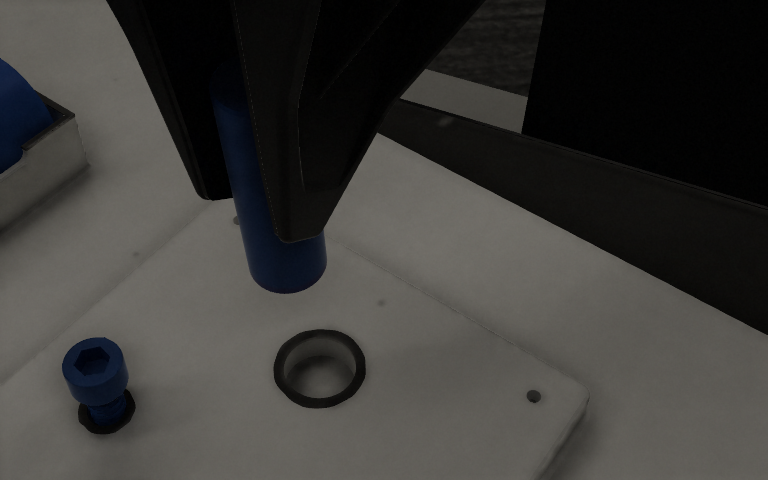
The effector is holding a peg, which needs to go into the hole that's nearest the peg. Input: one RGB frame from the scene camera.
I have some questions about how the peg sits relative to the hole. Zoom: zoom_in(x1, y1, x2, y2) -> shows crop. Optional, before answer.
zoom_in(160, 170, 450, 460)
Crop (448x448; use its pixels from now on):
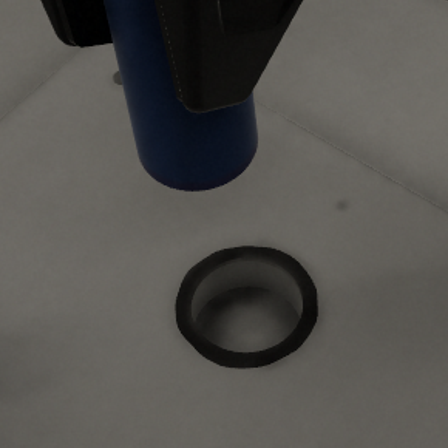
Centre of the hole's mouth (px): (246,304)
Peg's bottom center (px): (198,143)
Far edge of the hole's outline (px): (244,257)
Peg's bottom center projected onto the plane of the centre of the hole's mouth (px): (209,308)
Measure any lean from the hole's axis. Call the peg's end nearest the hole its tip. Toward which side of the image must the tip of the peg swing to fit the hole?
Left
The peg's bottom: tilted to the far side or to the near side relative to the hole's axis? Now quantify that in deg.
Far side, 2 degrees
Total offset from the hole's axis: 6 mm
